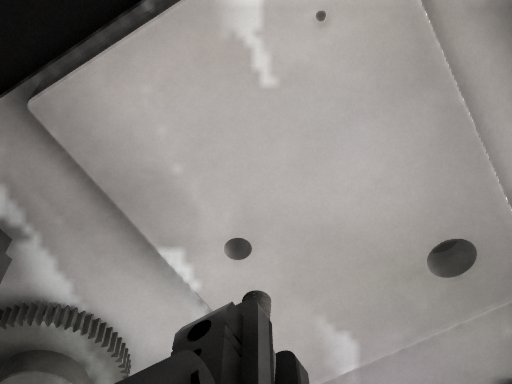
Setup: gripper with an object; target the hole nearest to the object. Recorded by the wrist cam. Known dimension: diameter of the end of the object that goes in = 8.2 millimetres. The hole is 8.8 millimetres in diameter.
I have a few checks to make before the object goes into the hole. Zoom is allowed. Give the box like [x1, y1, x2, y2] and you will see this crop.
[200, 170, 380, 350]
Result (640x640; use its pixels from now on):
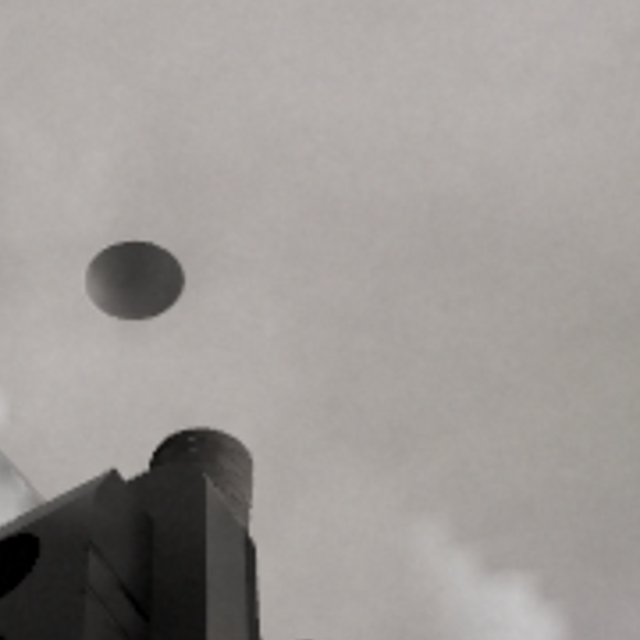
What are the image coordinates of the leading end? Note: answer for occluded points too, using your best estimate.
(201, 467)
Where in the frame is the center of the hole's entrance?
(133, 281)
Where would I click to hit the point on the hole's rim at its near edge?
(131, 242)
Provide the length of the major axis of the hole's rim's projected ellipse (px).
97
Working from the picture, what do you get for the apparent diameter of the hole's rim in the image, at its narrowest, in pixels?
76
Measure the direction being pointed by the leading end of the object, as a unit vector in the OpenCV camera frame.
[0.08, -0.50, 0.86]
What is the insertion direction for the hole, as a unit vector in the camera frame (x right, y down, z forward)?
[-0.05, -0.54, 0.84]
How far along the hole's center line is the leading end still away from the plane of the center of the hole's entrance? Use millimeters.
30 mm
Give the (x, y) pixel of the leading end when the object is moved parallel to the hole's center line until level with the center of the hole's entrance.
(184, 240)
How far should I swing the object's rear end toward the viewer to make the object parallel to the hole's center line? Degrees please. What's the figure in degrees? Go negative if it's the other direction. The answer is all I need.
-2.9
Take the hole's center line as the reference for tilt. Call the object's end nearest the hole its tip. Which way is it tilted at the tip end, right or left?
right
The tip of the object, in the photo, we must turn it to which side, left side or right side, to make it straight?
left
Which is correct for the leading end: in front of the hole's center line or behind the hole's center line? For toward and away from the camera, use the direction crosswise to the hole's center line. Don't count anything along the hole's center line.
in front
